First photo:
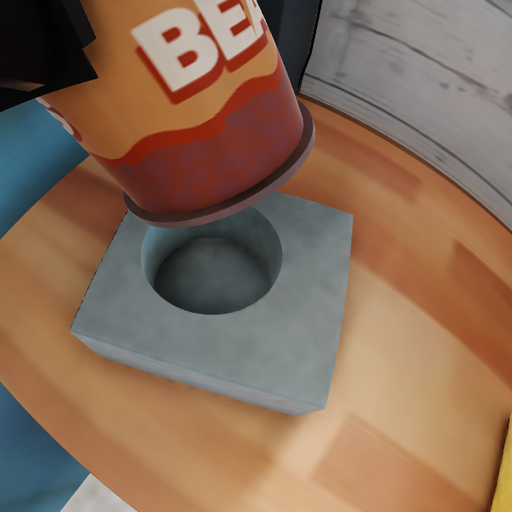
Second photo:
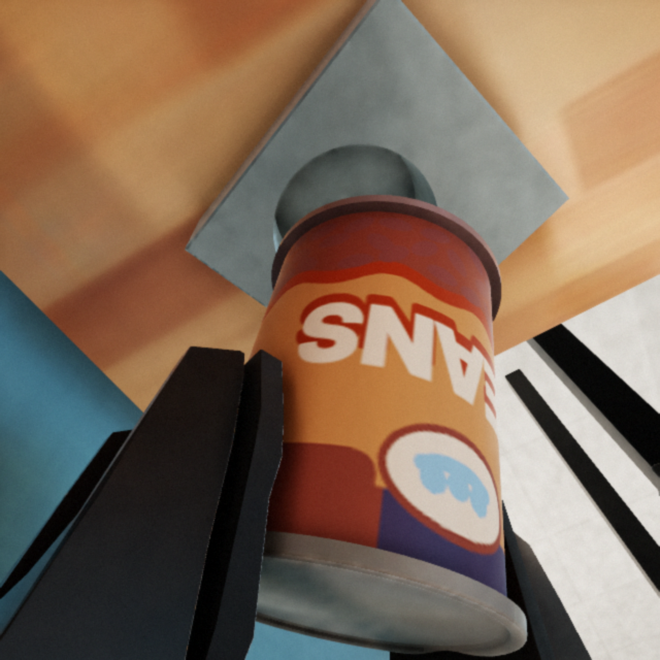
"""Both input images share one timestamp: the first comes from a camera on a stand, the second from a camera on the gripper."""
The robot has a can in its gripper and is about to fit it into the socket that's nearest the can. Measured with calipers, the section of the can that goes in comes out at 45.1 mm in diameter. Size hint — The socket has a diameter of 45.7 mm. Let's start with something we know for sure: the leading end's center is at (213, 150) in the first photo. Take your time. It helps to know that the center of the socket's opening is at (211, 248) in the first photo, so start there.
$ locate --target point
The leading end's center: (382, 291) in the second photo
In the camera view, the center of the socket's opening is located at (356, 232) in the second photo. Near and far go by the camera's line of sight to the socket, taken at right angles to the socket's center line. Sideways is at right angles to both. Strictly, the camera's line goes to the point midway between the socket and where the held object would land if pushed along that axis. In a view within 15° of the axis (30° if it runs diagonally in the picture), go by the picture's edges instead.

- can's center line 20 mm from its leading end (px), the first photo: (167, 77)
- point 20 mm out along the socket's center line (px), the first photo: (212, 208)
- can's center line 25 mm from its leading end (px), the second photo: (367, 395)
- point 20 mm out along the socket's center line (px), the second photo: (368, 258)
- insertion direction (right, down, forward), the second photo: [-0.09, -0.48, 0.87]
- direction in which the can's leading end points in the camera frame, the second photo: [0.18, -0.75, 0.64]
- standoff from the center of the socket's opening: 40.2 mm
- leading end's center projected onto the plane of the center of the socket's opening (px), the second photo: (355, 231)
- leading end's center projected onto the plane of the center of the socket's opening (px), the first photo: (212, 247)
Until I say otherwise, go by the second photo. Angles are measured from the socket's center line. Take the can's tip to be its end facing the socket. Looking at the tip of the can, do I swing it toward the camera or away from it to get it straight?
Away
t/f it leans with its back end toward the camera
false
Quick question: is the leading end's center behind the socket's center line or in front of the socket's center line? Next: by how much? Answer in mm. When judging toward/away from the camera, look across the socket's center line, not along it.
0.5 mm in front
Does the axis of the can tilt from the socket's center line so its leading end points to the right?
yes
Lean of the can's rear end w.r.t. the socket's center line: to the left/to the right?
left
